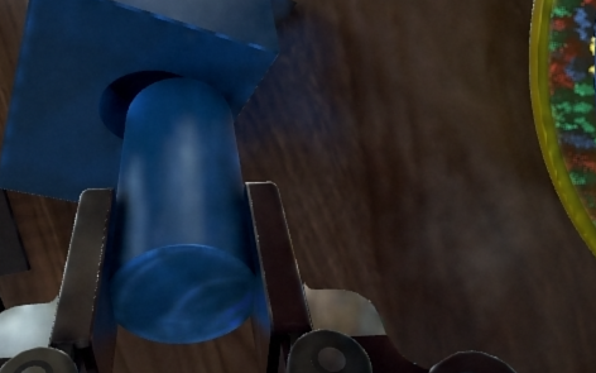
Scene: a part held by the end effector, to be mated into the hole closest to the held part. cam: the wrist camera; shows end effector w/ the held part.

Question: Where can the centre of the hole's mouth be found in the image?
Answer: (154, 111)
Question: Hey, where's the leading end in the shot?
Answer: (179, 123)
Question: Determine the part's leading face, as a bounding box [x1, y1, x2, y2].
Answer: [126, 76, 232, 165]
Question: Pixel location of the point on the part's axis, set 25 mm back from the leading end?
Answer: (180, 181)
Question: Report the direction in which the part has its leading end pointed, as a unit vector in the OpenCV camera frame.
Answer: [-0.06, -0.61, 0.79]
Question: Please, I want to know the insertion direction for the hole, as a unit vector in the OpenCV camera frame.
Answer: [-0.05, -0.78, 0.62]
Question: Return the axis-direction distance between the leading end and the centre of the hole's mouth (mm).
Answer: 4
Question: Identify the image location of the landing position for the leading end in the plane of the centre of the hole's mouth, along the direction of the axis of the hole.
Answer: (179, 112)
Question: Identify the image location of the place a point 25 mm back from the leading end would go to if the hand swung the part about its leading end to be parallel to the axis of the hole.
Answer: (180, 198)
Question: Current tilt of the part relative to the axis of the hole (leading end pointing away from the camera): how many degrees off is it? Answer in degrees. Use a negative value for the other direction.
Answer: 14
